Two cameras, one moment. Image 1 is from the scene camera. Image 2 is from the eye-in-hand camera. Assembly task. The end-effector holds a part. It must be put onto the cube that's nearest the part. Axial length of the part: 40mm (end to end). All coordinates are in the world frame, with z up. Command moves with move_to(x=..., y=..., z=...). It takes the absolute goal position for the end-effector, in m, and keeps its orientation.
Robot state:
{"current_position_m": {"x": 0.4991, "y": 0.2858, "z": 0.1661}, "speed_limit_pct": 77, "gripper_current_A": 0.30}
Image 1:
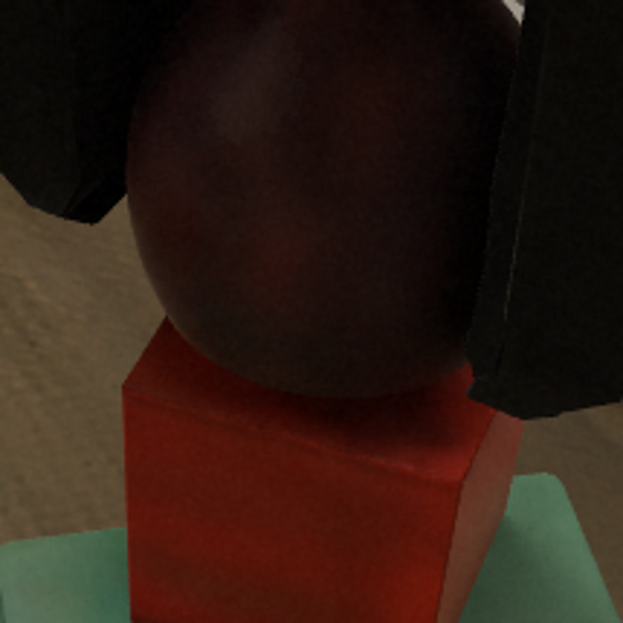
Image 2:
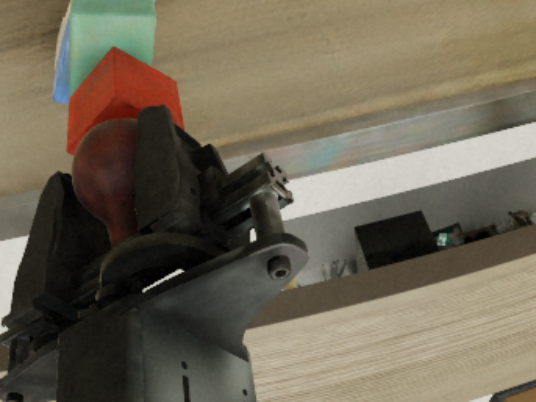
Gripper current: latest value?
0.30 A

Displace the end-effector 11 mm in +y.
move_to(x=0.4991, y=0.2968, z=0.1661)

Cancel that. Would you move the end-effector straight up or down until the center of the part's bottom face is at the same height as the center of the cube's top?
move_to(x=0.4991, y=0.2858, z=0.1606)
